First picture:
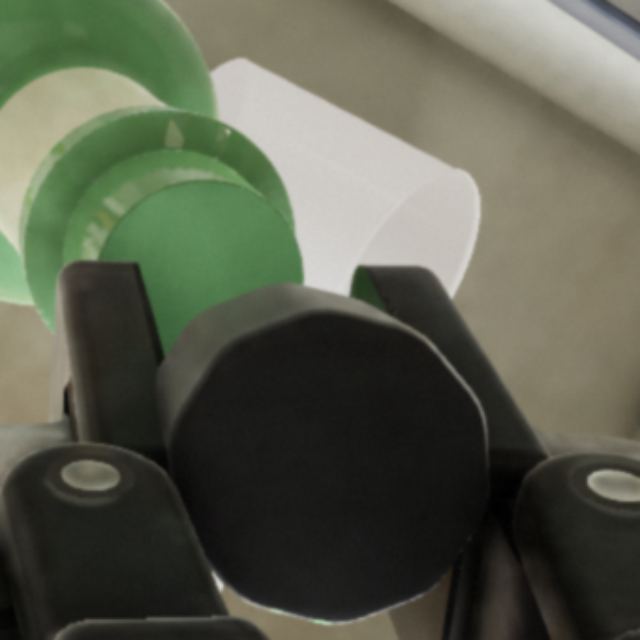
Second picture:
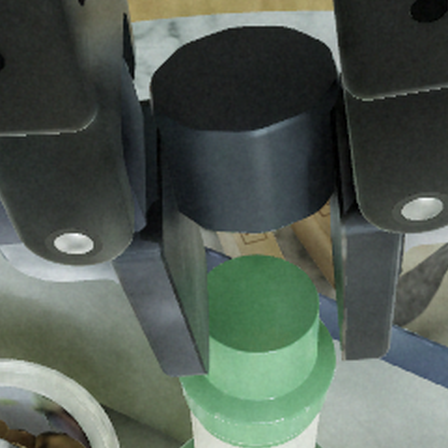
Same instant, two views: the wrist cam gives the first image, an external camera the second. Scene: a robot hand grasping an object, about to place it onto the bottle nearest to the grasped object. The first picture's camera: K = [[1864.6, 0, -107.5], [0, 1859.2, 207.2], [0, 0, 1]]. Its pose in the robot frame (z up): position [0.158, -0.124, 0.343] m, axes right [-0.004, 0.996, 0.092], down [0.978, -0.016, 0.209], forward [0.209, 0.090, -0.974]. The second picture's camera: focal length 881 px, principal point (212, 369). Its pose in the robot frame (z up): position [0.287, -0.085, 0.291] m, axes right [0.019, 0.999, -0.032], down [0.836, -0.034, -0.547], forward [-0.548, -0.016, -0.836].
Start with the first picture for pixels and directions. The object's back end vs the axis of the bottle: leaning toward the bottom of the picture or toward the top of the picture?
Up
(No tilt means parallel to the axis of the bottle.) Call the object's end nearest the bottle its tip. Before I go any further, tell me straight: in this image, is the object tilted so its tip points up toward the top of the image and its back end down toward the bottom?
No
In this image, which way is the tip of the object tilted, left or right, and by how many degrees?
Right, 6.6 degrees
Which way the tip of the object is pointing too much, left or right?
It points too much to the right.
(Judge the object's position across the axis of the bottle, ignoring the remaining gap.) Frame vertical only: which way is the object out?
Toward the bottom
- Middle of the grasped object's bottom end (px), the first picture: (289, 426)
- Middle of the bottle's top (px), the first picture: (199, 285)
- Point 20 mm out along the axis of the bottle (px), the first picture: (260, 345)
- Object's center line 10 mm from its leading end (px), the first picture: (315, 456)
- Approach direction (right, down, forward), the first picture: [-0.09, -0.21, 0.97]
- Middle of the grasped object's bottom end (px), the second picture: (254, 177)
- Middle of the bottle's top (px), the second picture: (256, 301)
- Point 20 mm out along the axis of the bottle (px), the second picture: (257, 214)
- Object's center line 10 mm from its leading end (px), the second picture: (245, 110)
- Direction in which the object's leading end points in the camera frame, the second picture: [0.15, 0.63, 0.76]
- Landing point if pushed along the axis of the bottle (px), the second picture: (253, 319)
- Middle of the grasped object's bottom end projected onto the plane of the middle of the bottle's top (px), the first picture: (190, 320)
